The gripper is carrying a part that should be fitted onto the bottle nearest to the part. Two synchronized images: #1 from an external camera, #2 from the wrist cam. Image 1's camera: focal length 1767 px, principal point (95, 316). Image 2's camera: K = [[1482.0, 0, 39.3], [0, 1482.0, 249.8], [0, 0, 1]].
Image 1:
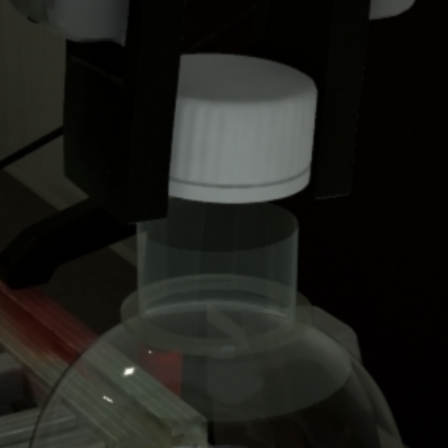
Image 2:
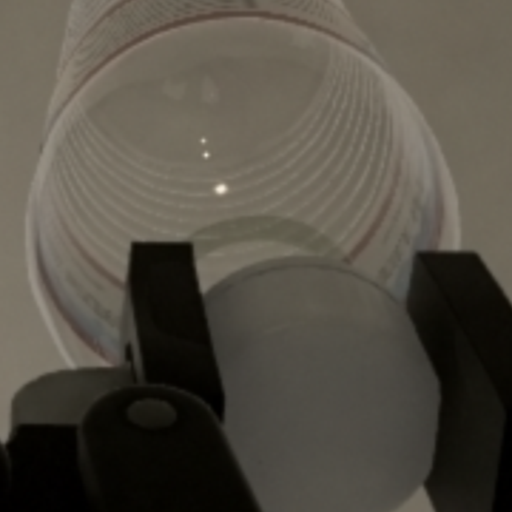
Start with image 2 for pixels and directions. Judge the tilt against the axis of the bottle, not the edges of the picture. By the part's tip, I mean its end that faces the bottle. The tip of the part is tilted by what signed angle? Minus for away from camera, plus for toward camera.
+3°
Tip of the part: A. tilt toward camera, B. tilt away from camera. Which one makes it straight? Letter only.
B
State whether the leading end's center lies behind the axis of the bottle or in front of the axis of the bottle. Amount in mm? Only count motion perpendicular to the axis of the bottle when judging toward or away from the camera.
in front, 3.3 mm
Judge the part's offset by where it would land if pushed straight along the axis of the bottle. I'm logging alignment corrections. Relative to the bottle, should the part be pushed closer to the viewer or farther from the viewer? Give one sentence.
It should be pushed farther from the viewer.
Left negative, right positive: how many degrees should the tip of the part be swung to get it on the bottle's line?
2°
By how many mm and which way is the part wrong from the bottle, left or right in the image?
3.3 mm right
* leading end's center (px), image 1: (216, 170)
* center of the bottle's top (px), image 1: (216, 307)
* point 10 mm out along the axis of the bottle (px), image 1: (216, 246)
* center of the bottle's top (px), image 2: (255, 328)
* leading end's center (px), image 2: (292, 368)
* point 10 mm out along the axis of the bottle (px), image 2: (262, 361)
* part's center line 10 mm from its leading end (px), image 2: (307, 411)
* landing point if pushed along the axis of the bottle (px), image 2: (275, 300)
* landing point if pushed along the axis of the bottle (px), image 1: (215, 296)
